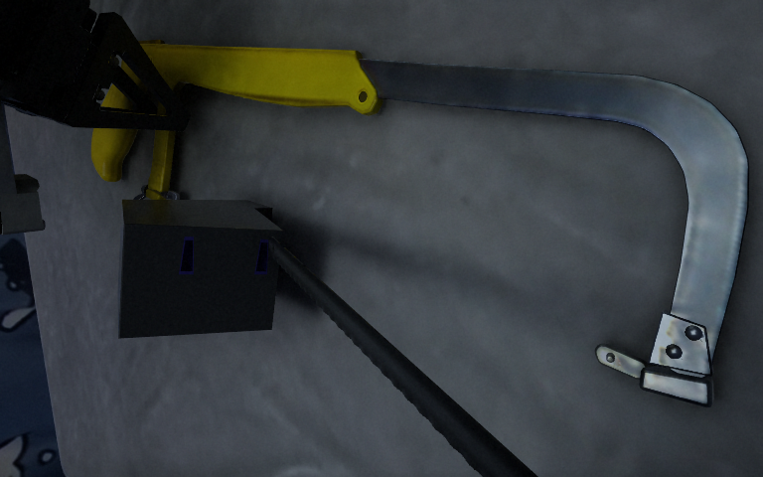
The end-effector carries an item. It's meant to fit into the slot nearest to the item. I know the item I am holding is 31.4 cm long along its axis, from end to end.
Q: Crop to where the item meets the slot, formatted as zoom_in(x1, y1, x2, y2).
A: zoom_in(210, 190, 310, 290)
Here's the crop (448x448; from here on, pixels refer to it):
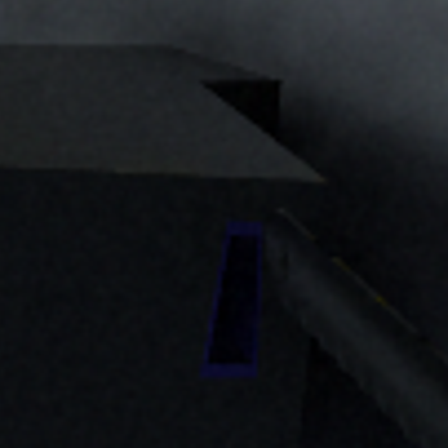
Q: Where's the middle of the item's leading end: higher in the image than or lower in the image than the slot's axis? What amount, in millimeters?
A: 7 mm higher
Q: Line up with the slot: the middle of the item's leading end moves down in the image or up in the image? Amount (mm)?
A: 7 mm down
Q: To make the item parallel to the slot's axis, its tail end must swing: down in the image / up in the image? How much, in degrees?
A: 1° up
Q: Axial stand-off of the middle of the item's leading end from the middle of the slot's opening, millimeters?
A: 3 mm
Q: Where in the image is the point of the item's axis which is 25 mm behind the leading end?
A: (339, 312)
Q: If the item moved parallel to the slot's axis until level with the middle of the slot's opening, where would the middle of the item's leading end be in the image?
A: (261, 236)
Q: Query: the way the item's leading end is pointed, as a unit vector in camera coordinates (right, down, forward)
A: [-0.46, -0.25, 0.85]
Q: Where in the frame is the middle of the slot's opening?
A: (241, 300)
